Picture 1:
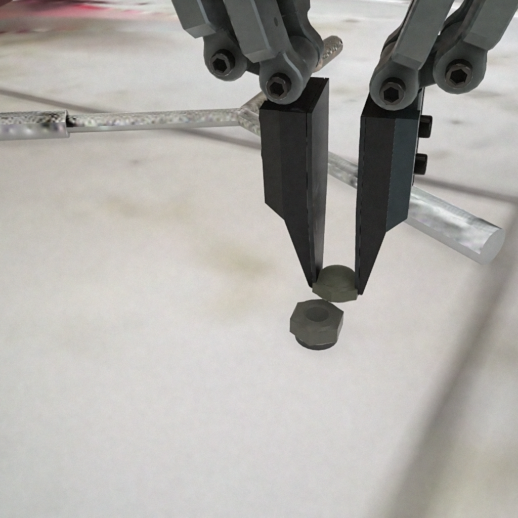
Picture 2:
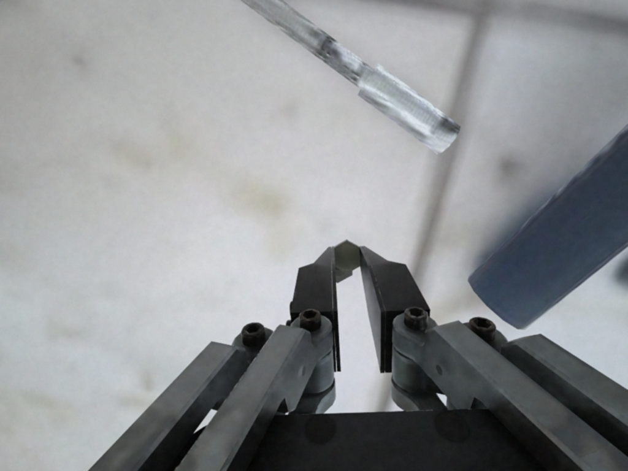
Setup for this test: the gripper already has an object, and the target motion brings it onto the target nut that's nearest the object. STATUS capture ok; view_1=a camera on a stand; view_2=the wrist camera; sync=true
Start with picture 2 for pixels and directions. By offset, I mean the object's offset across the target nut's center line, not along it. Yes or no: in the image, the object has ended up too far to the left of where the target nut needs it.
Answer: No

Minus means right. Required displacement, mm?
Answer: 5.0 mm

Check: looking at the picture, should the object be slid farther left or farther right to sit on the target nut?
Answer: Farther left

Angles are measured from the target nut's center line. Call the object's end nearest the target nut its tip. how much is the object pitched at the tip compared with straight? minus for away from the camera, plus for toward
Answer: -7°

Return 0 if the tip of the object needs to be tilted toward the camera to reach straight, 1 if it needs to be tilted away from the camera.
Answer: 0

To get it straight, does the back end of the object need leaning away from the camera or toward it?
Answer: Away from the camera

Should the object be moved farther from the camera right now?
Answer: Yes

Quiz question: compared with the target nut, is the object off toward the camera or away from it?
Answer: Toward it

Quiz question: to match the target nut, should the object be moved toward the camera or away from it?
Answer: Away from it
